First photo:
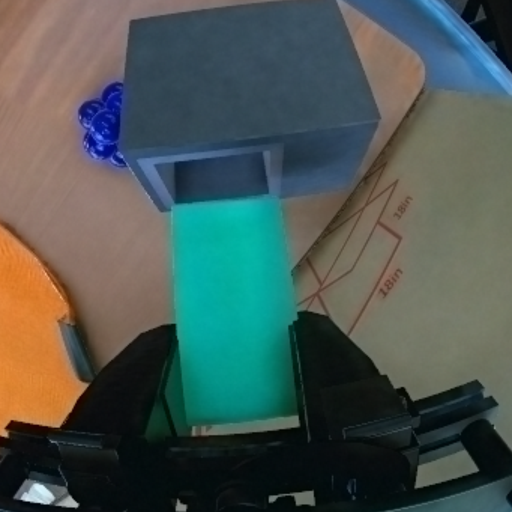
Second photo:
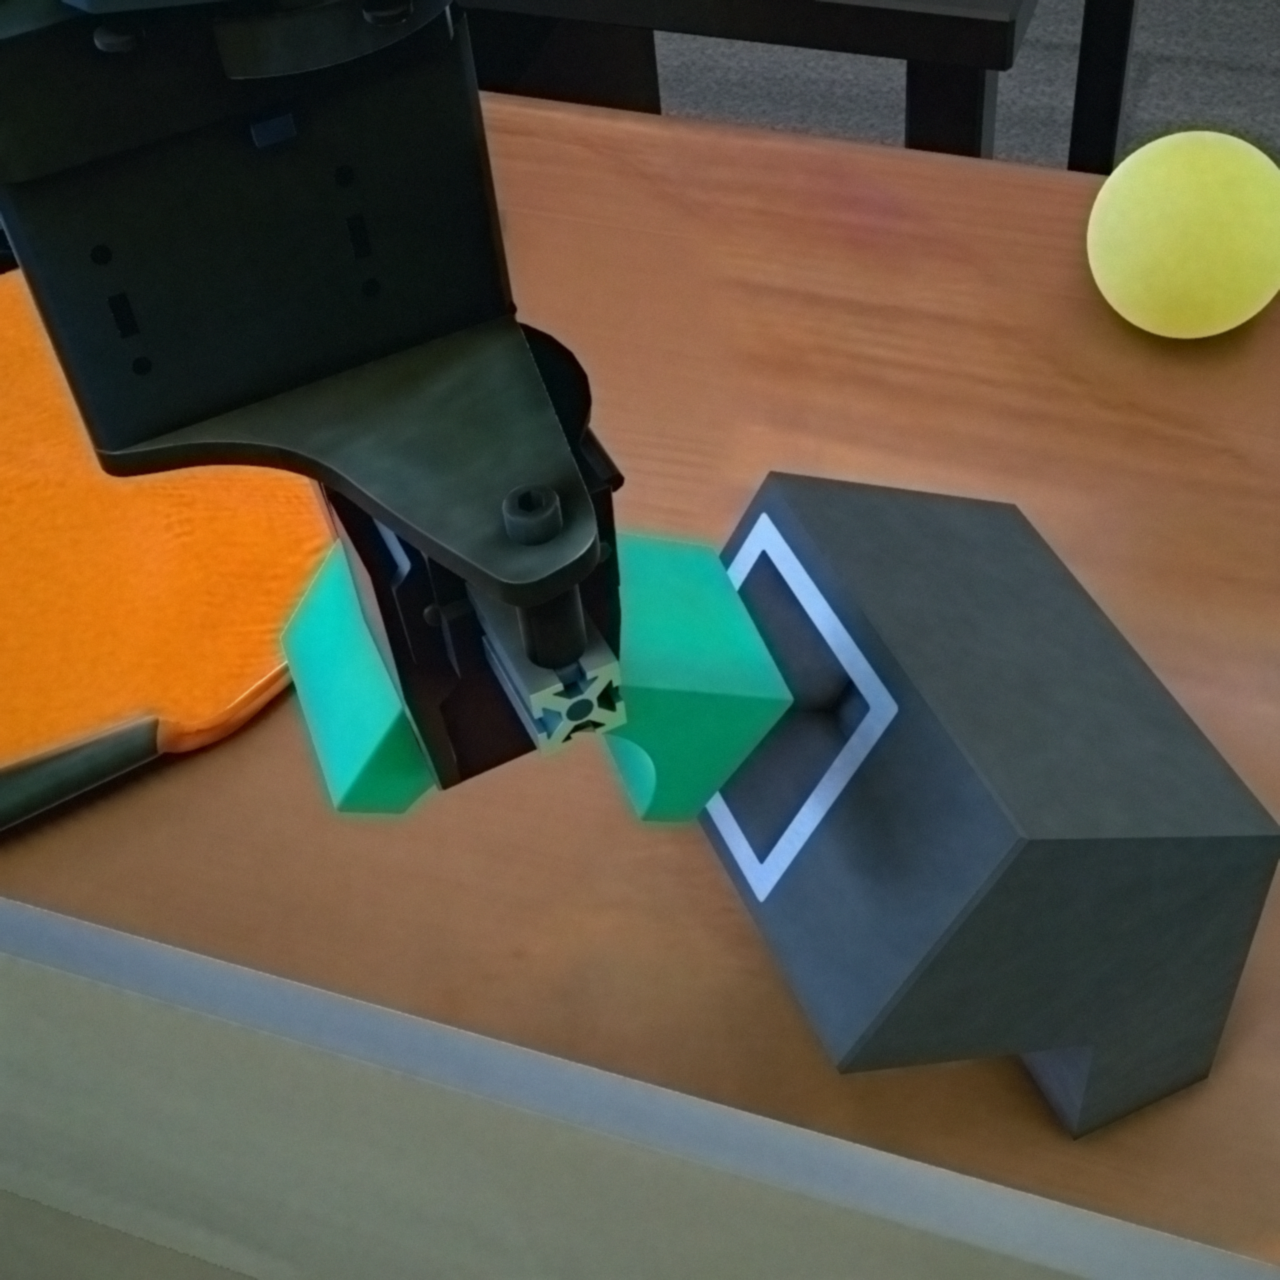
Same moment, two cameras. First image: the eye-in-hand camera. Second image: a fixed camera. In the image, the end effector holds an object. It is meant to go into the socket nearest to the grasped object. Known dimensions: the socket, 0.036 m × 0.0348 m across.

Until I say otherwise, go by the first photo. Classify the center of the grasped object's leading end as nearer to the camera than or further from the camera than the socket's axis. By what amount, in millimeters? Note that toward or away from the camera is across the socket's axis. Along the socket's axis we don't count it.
6.0 mm nearer
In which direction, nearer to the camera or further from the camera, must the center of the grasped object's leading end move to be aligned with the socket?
further
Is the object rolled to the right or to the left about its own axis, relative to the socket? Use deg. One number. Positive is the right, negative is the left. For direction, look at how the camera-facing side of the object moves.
5
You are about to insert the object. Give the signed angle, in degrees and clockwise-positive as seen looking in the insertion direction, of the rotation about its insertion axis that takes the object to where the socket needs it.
-5°
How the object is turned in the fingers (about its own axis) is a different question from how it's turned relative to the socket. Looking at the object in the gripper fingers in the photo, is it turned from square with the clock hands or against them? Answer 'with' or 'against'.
with
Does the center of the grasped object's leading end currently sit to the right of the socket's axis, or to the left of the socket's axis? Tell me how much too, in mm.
1.7 mm right
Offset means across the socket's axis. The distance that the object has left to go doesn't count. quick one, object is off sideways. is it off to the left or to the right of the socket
to the right
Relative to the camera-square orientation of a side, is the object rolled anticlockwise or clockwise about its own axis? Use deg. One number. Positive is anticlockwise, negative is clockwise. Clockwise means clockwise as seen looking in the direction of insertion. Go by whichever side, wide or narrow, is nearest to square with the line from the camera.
-2
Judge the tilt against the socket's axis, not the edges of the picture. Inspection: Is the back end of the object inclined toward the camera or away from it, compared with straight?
The back end is inclined 3° toward the camera.
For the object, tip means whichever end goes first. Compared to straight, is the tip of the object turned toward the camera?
No
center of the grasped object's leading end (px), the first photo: (225, 219)
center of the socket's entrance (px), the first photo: (217, 181)
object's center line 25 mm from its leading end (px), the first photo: (233, 297)
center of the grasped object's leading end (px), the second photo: (703, 684)
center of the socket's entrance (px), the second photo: (762, 705)
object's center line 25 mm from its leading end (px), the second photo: (568, 672)
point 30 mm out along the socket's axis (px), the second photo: (605, 699)
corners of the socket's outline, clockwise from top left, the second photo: (763, 547), (871, 708), (761, 866), (668, 703)
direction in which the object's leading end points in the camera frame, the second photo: [0.79, 0.08, 0.61]
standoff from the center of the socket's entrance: 16.0 mm
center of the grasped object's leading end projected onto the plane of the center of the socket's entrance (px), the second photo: (785, 688)
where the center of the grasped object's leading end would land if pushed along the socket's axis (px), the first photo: (221, 173)
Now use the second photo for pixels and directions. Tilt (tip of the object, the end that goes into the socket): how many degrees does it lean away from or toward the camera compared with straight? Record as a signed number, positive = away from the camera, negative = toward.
2°
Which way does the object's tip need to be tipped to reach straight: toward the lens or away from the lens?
Toward the lens, by 2°.
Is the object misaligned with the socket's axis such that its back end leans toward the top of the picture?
yes
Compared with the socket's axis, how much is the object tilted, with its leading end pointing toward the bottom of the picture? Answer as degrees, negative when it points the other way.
2
